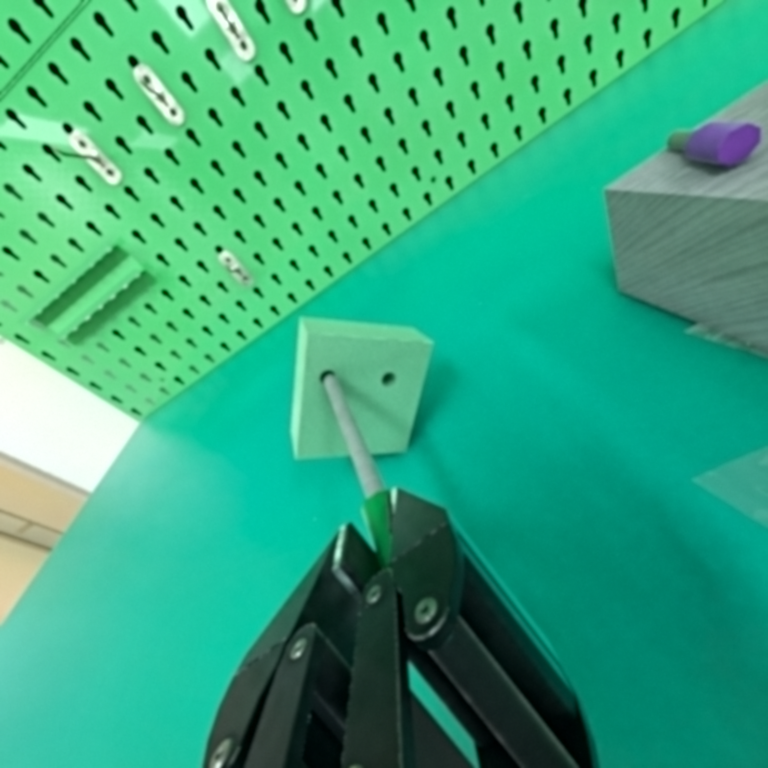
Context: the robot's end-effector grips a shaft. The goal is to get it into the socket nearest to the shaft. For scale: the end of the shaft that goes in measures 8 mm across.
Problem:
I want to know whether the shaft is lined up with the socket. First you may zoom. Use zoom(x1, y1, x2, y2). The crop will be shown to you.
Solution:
zoom(280, 340, 380, 440)
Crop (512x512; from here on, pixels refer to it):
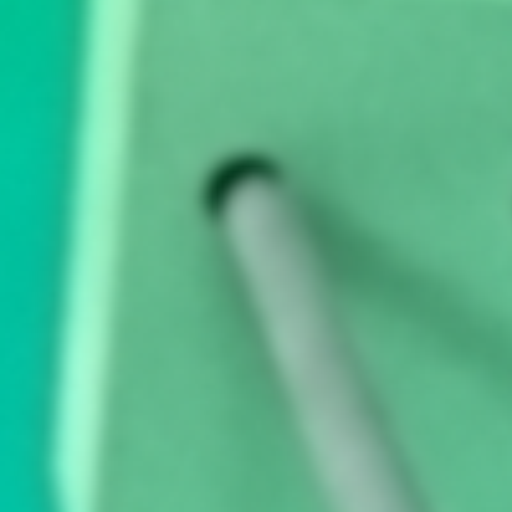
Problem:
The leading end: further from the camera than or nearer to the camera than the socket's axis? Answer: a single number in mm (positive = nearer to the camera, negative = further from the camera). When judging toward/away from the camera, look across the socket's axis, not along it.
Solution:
2
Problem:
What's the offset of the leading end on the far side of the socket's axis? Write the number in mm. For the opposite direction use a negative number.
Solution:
-2
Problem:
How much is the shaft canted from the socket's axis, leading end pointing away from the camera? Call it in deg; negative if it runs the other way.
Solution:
-6.0
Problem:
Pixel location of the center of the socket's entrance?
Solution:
(245, 194)
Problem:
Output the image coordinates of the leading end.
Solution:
(254, 196)
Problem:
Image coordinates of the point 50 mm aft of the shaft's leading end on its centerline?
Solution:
(362, 463)
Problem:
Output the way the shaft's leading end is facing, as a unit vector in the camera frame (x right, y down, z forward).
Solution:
[-0.34, -0.52, 0.78]
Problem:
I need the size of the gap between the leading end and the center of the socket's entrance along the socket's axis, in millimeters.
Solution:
5 mm
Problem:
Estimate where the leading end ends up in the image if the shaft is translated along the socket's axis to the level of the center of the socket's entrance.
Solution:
(246, 180)
